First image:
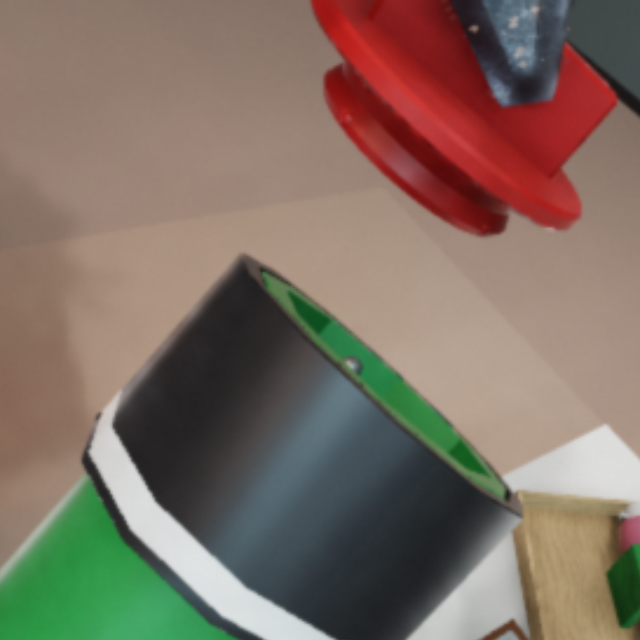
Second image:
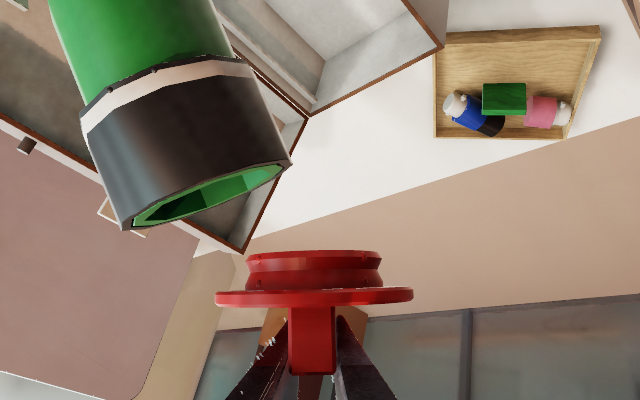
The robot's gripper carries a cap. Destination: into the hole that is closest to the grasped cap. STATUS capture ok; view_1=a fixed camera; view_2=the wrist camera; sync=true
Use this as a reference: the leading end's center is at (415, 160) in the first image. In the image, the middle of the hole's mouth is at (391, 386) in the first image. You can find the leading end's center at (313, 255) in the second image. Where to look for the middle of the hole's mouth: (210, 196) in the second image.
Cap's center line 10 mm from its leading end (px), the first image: (449, 114)
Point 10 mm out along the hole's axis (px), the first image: (433, 341)
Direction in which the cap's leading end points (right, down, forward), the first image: [-0.64, 0.61, 0.47]
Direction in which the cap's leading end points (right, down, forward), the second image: [-0.03, -0.98, 0.18]
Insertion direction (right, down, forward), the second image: [-0.39, -0.92, 0.06]
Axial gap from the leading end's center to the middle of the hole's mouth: 31 mm
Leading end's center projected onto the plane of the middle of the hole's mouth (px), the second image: (273, 160)
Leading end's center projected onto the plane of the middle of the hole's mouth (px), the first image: (300, 289)
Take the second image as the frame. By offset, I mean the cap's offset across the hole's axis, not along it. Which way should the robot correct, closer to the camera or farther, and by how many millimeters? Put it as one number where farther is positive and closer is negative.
+21 mm
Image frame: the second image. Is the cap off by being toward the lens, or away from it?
Toward the lens, 21 mm.
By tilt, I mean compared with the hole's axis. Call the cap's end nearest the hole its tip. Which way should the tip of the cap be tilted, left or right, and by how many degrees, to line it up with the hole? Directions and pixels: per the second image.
Left, 22.1 degrees
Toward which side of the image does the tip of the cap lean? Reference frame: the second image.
Right
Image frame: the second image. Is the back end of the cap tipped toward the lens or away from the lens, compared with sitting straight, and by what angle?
Toward the lens, 4.8°
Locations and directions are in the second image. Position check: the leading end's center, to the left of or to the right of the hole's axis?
Right
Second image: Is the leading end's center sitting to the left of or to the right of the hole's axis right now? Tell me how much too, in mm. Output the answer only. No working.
23 mm right
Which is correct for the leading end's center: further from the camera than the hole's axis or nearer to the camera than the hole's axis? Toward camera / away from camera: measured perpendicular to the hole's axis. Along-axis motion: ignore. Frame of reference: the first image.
Further
